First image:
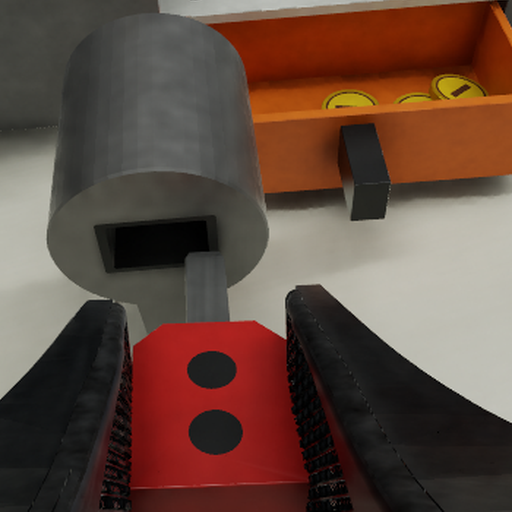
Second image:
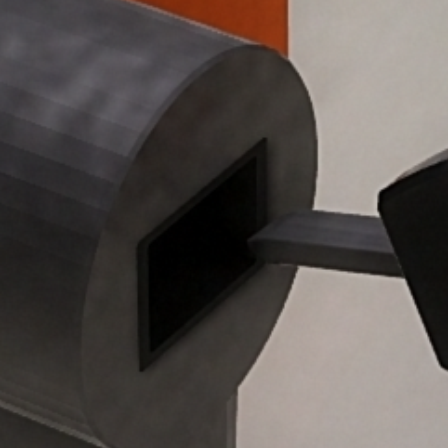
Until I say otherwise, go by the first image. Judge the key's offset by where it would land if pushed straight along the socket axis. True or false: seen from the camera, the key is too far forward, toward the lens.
False

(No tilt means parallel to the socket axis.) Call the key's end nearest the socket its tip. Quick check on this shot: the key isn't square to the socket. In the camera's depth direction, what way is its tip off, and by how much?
Away from the camera, 15°

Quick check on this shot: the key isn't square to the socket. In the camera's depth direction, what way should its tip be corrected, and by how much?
Toward the camera, 15°

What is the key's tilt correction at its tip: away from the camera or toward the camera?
The tip needs 15° toward the camera.

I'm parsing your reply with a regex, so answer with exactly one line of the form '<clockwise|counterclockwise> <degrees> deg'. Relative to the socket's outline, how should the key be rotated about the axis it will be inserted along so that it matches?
counterclockwise 3 deg

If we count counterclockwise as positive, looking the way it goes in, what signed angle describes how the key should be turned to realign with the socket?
3°

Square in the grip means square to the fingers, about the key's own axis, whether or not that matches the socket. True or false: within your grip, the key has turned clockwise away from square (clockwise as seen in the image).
True

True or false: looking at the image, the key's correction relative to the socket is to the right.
False

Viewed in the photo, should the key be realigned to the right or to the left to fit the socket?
Left
